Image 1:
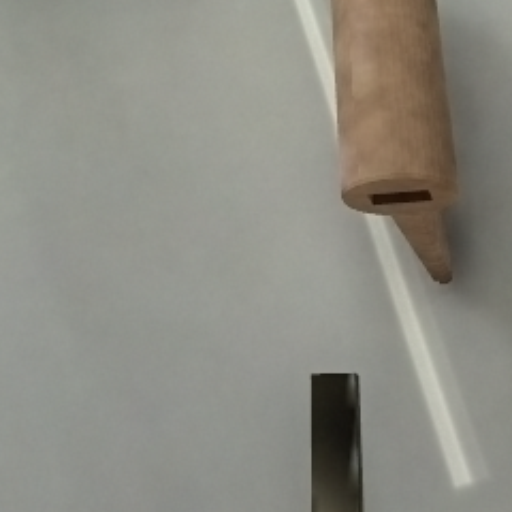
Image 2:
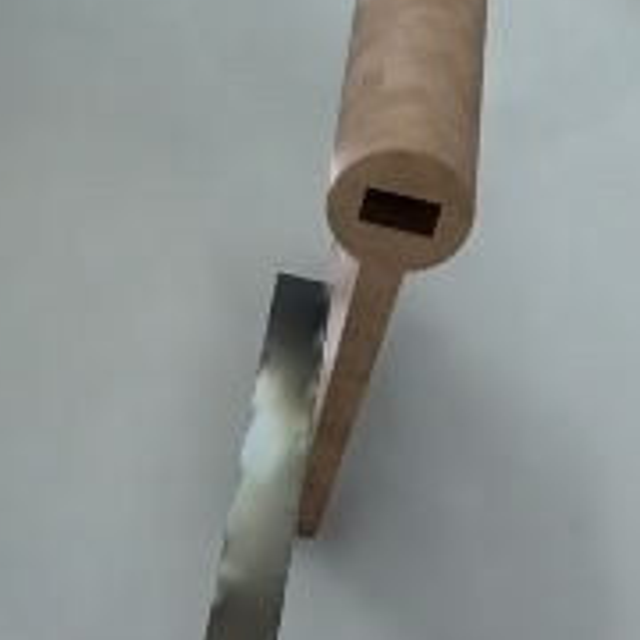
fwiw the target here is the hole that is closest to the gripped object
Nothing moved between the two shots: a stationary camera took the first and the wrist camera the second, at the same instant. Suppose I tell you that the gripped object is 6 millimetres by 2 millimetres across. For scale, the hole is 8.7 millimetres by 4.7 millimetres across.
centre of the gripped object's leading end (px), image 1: [334, 375]
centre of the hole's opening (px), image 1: [400, 197]
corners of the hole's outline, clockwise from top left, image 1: [367, 194], [428, 189], [433, 200], [373, 205]
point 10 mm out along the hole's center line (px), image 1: [406, 269]
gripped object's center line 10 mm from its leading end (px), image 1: [336, 464]
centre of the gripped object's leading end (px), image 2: [304, 286]
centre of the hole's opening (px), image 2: [399, 212]
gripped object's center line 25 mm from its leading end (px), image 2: [278, 431]
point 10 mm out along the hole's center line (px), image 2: [394, 263]
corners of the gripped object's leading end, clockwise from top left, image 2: [277, 271], [334, 284], [330, 300], [273, 287]
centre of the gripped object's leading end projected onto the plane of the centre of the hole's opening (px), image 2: [323, 162]
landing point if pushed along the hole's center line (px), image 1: [327, 194]

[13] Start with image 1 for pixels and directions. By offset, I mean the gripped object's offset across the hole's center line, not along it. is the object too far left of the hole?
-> yes

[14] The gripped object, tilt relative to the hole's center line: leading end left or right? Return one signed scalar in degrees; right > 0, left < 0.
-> 1.3

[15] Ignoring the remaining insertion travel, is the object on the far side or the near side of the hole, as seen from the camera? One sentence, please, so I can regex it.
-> It is on the near side.

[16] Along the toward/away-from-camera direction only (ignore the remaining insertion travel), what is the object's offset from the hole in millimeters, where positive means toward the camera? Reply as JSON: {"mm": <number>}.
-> {"mm": 2.5}
